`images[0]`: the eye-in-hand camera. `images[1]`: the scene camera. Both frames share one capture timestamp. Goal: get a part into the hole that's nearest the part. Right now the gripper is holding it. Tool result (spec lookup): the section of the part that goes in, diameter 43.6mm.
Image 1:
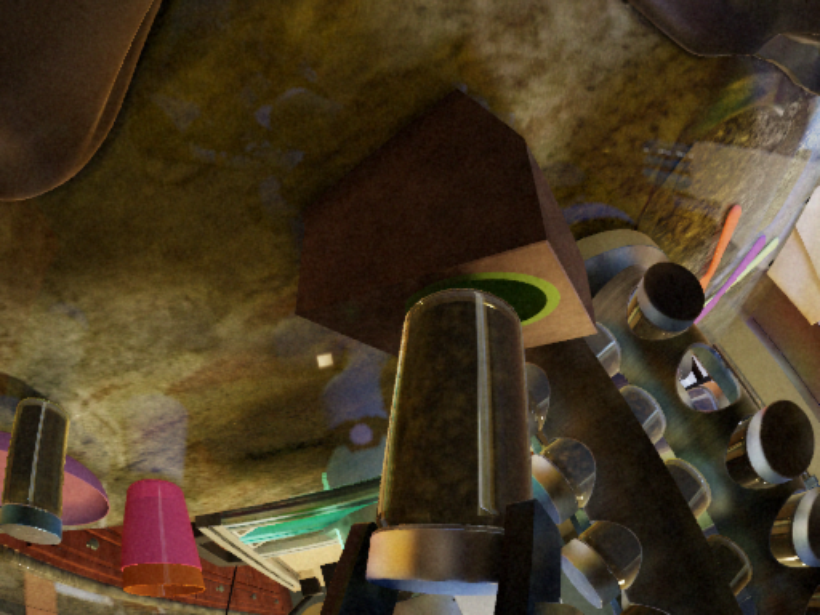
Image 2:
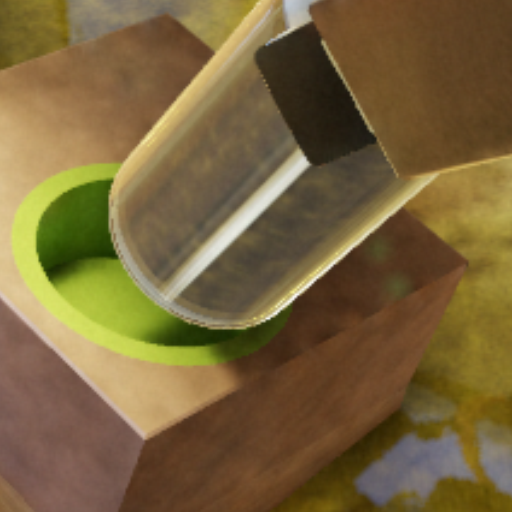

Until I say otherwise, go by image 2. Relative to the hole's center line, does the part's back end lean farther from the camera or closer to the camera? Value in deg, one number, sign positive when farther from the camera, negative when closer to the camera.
-16
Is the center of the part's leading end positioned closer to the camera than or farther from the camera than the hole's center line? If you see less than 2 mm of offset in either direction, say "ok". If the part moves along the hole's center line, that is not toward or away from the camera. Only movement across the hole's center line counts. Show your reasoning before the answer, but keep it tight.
Image 2: leading end at (202, 235), hole at (154, 258)
Image 1: leading end at (462, 326), hole at (482, 308)
Let g be the gap along the axis, d the offset away from image 2's camera, and s the offset to the right in image 2
s ≈ 7.6 mm
In image 2 it looks 7.6 mm out along the axis: 0.76 g + 0.65 d - 0.01 s = 7.6
In image 1 it looks -8.0 mm across the axis (right is positive): -0.58 d - 0.81 s = -8.0
Solving: g = 7.4 mm, d = 3.2 mm
So: farther
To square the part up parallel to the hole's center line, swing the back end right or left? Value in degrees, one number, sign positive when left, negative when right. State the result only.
14
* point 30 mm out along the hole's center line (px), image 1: (488, 385)
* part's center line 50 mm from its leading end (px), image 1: (458, 452)
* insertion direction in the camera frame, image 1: [-0.01, -0.92, 0.39]
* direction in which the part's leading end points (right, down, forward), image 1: [0.10, -0.72, 0.68]
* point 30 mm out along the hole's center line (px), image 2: (193, 148)
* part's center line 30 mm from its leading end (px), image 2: (269, 167)
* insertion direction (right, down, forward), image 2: [-0.24, 0.72, 0.65]
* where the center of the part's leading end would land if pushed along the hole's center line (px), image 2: (192, 261)
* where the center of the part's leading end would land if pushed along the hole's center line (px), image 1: (461, 308)
